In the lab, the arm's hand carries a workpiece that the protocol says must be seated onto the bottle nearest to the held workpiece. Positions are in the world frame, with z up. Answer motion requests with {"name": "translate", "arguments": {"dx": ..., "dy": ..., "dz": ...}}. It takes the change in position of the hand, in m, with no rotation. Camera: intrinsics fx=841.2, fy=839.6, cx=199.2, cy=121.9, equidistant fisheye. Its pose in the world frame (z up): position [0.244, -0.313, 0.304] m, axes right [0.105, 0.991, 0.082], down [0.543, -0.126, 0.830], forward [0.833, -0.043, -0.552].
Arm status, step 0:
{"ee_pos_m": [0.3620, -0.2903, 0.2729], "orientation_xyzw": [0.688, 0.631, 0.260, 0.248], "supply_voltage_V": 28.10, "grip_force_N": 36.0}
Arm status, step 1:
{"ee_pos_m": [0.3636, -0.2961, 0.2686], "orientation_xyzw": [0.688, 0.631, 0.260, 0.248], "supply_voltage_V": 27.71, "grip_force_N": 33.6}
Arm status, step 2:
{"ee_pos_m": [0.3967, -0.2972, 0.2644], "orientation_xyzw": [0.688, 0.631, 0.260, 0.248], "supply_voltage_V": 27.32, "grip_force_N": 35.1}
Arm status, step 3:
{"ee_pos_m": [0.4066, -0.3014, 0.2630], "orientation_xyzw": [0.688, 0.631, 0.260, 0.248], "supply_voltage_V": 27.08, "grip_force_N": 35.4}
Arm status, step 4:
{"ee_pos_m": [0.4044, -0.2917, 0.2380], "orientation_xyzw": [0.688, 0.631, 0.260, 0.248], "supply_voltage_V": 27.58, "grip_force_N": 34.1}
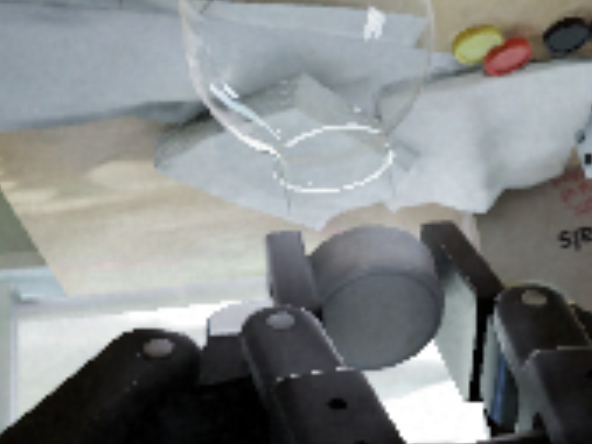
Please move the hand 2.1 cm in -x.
{"name": "translate", "arguments": {"dx": -0.0210, "dy": 0.0000, "dz": 0.0000}}

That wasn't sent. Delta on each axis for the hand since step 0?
[0.0424, -0.0014, -0.0349]
